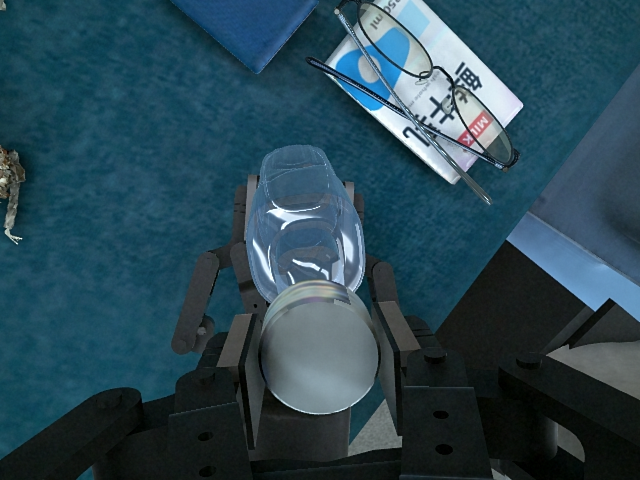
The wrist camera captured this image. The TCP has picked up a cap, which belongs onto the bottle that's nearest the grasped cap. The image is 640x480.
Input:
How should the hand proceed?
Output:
Swing the cap's rear end 7° further from the camera, pivoting on its leading end. Move the cap 1.7 mm nearer to the camera. Then push it straight on.

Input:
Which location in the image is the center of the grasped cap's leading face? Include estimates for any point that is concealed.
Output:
(317, 333)

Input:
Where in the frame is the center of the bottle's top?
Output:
(310, 279)

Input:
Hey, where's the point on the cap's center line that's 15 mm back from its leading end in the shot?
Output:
(319, 354)

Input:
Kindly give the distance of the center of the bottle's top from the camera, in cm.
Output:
19.4 cm

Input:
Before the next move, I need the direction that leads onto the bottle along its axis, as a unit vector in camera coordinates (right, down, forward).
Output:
[-0.07, -0.33, 0.94]

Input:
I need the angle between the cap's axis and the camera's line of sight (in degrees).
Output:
23°

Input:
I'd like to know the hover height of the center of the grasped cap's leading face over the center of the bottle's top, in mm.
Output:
36.5 mm

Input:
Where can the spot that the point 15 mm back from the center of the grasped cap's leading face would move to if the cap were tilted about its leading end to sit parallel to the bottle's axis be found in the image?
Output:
(321, 359)

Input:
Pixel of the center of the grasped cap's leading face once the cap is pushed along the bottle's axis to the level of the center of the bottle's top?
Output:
(311, 284)

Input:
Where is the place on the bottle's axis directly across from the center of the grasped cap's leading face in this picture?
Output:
(316, 328)
